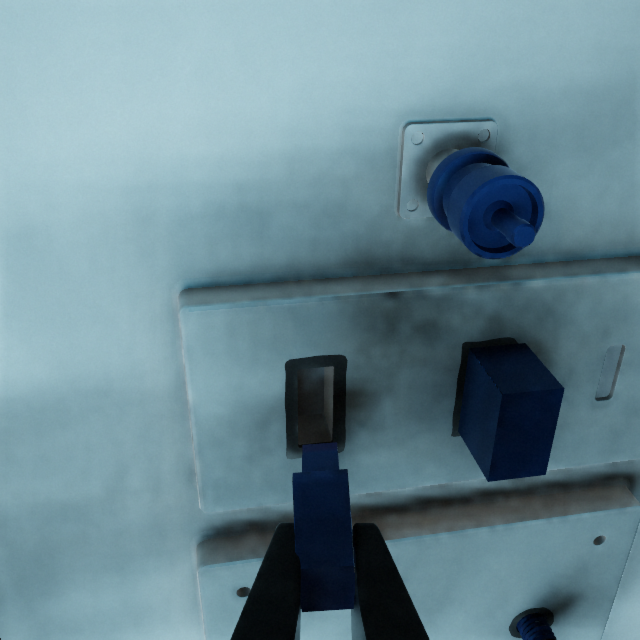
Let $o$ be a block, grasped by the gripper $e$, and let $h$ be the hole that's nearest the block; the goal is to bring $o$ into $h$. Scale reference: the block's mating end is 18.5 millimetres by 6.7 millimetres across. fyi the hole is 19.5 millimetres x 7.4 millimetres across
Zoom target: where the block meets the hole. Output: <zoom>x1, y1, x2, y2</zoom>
<zoom>140, 300, 480, 640</zoom>
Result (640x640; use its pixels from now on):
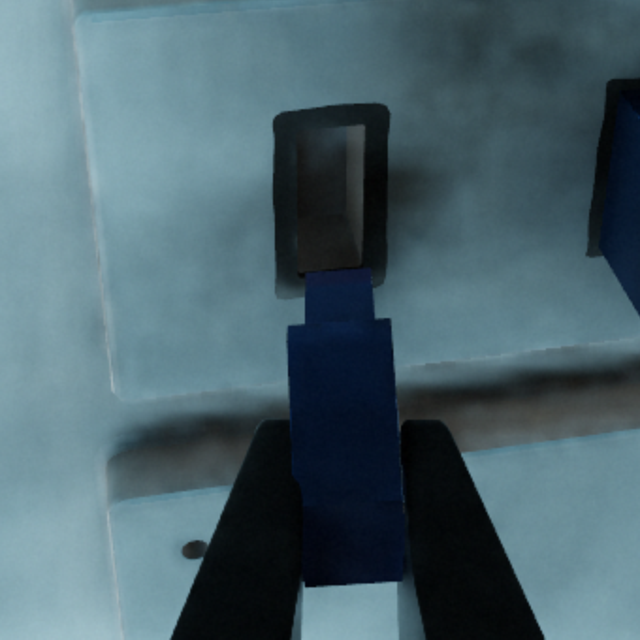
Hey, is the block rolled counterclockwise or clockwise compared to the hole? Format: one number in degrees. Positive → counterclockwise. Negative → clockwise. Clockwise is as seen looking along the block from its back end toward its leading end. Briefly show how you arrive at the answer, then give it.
Across its leading end, its midline runs from (313, 344) to (377, 339)
Matched to the hole, that would run from (313, 342) to (377, 341)
So it's rolled about 4° counterclockwise
So: 4
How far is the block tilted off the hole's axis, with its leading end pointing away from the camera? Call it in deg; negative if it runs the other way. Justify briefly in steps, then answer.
If it were straight, the block would be seen about 44° from end-on
It's seen about 40° from end-on
Its back end leans 44 - 40 = 4° towards the camera, so its leading end points away from the camera
So: 4
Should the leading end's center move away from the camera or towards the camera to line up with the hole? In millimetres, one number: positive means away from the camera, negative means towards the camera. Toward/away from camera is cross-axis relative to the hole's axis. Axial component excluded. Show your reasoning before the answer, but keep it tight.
Leading end at (345, 341), hole at (331, 203)
Gap along the axis ≈ 10.2 mm
Pushed straight in, it lands at (328, 278)
Its miss has a component of 71.3 px away from the camera
Scale that way ≈ 7.22 px/mm
Offset = 71.3 / 7.22 = 9.9 mm
So: -9.9
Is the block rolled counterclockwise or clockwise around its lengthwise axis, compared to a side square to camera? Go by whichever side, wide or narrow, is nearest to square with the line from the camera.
Counterclockwise
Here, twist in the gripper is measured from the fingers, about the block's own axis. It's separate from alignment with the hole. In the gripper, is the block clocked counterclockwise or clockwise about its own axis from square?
Counterclockwise
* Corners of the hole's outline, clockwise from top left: (295, 130), (366, 123), (364, 271), (297, 279)
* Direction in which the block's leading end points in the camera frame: [-0.02, -0.45, 0.89]
